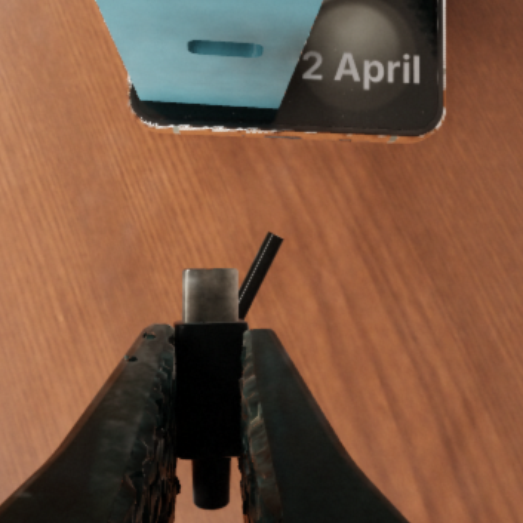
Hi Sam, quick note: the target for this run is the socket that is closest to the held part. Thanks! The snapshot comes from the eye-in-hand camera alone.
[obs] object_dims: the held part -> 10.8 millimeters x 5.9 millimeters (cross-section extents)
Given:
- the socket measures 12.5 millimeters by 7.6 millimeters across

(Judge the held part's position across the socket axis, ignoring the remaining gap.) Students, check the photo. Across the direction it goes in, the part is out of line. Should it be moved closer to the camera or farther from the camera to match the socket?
Farther
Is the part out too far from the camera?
No
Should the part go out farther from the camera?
Yes
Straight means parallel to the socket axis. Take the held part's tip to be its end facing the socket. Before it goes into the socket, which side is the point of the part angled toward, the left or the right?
It's angled toward the left.
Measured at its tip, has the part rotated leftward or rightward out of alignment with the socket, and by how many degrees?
Leftward, 4°
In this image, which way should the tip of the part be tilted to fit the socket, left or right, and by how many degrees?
Right, 4 degrees
